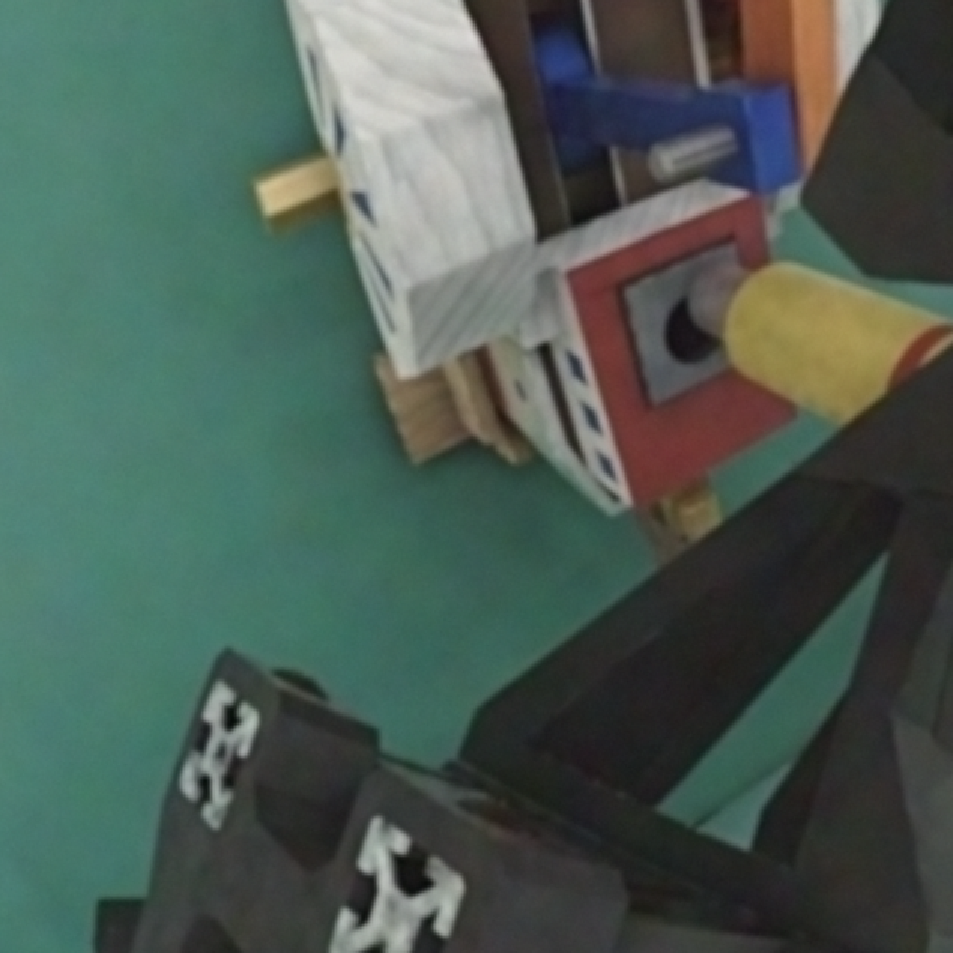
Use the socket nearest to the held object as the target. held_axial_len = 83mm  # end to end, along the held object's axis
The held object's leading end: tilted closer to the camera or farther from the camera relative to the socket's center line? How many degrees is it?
farther, 1 degree
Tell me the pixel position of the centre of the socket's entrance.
[695, 328]
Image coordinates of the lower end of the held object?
[712, 294]
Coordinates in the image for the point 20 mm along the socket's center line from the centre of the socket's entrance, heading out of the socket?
[754, 357]
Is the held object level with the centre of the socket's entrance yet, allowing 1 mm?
yes
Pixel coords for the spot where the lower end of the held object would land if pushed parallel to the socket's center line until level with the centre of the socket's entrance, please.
[710, 293]
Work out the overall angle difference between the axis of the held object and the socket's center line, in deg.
1 degree
